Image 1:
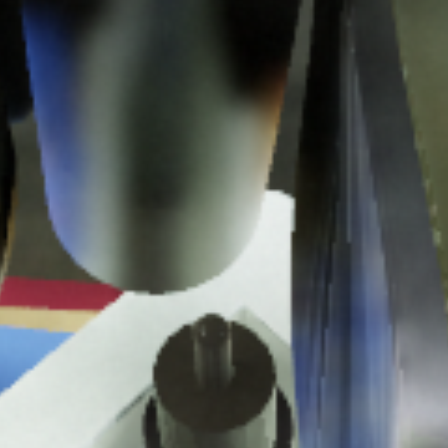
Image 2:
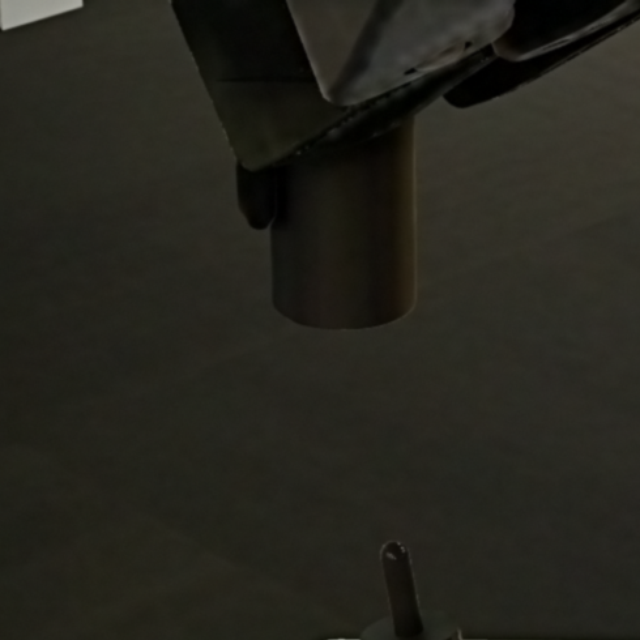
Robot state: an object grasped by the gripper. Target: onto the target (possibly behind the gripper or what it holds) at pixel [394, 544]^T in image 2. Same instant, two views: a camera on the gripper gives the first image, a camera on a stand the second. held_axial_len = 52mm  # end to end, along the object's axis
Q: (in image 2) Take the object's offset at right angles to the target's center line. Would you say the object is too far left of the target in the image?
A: Yes

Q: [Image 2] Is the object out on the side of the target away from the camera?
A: No

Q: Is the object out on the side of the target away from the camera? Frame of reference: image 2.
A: No

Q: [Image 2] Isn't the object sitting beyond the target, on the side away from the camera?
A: No
